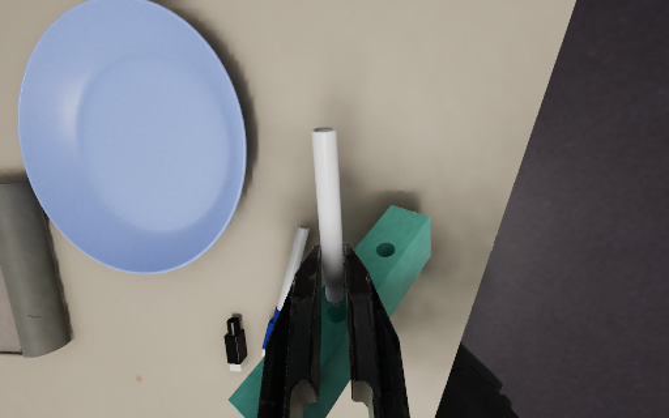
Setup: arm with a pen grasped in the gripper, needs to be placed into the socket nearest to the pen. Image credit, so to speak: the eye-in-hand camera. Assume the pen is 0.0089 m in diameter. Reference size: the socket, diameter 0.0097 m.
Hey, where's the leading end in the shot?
(335, 306)
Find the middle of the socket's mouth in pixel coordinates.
(337, 313)
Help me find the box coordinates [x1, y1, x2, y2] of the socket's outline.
[326, 303, 348, 323]
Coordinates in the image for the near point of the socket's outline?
(340, 322)
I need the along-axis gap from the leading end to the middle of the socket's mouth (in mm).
2 mm
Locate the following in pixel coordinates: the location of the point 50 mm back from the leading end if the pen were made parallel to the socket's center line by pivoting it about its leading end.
(306, 226)
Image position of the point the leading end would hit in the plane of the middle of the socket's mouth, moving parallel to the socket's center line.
(336, 308)
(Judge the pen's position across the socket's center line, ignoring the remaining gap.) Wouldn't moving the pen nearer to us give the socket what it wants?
Yes
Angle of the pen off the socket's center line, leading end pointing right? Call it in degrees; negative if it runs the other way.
-12
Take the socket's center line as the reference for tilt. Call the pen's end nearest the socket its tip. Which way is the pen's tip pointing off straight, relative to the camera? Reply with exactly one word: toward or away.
toward
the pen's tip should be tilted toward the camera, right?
no
